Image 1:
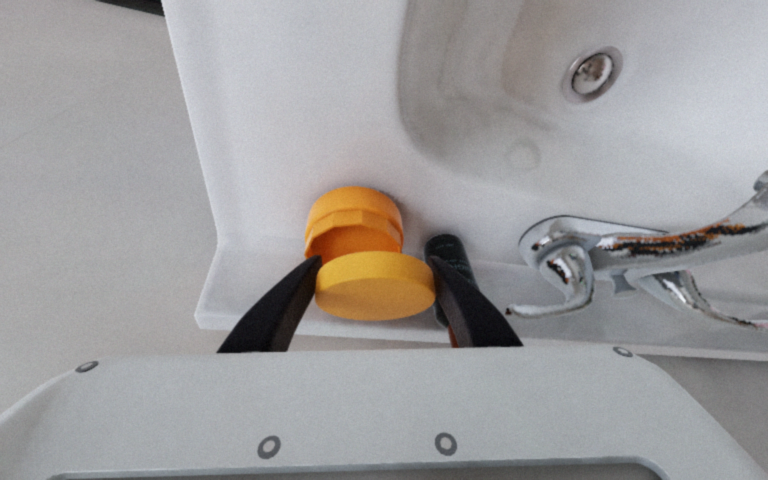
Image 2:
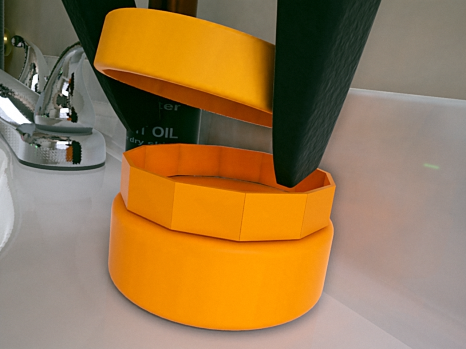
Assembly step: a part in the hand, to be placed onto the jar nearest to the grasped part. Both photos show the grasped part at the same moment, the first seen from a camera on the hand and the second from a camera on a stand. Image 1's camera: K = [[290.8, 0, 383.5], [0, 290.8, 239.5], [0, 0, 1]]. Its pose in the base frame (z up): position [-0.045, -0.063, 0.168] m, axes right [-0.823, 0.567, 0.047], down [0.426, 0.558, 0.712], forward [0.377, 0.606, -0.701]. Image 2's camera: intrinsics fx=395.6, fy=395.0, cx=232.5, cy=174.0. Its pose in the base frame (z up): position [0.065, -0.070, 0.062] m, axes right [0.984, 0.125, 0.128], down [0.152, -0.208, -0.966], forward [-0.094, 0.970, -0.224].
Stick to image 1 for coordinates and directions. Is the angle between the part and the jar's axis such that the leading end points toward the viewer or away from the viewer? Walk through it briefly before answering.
If it were straight, the part would be seen about 53° from end-on
It's seen about 65° from end-on
Its tail end leans 65 - 53 = 12° away from the viewer, so its leading end points toward the viewer
Final answer: toward

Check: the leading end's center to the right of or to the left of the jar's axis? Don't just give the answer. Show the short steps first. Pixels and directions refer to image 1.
Leading end at (375, 279), jar at (354, 259)
Gap along the axis ≈ 17.1 mm
Pushed straight on, it lands at (374, 258)
Its miss has a component of 20.2 px to the right
Scale that way ≈ 1.46 px/mm
Offset = 20.2 / 1.46 = 13.8 mm
Final answer: right
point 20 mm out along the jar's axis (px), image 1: (353, 283)
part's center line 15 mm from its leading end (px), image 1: (375, 301)
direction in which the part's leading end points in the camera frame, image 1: [-0.03, -0.84, 0.54]
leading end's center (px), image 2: (206, 103)
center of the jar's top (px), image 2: (230, 163)
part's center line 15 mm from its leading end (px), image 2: (219, 59)
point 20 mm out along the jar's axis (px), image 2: (238, 100)
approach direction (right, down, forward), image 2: [-0.13, 0.97, 0.22]
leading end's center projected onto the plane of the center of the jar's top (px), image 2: (201, 154)

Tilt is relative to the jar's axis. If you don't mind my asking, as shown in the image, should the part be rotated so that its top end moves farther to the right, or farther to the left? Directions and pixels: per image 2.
Its top end should move 9° farther to the left.

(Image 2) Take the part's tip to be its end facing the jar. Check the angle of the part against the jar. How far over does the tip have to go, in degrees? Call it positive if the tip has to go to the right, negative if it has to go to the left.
+9°
